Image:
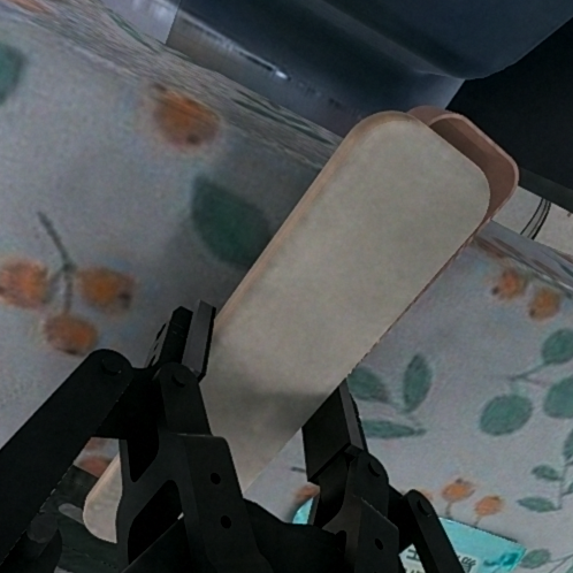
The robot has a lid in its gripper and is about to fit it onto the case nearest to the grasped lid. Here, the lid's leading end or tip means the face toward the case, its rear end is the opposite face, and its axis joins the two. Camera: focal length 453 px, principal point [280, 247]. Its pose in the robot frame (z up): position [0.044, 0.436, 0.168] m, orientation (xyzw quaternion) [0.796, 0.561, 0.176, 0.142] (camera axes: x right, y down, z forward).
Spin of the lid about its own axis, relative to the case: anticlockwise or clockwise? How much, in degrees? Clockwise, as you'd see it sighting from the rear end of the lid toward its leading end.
1° anticlockwise
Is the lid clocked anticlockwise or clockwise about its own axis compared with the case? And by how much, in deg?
1° anticlockwise
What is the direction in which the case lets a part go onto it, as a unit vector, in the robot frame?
[0.00, 0.00, -1.00]
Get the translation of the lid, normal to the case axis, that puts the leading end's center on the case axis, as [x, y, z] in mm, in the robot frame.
[5.7, 22.4, 0.0]
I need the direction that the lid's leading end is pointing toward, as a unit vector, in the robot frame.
[0.00, 0.00, -1.00]
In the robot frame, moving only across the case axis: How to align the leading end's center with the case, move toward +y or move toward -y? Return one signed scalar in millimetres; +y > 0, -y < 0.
22.4
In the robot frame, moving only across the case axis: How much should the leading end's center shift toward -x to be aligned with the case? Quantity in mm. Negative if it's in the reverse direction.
-5.7
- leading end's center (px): [260, 370]
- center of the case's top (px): [316, 341]
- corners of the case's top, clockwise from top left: [445, 97], [533, 175], [229, 506], [141, 475]
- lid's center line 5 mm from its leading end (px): [261, 379]
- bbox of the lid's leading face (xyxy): [72, 89, 500, 547]
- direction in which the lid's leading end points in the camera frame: [-0.12, -0.42, 0.90]
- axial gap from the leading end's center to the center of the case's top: 12.4 mm
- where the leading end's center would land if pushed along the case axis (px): [257, 349]
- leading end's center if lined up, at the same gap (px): [322, 362]
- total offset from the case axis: 23.1 mm
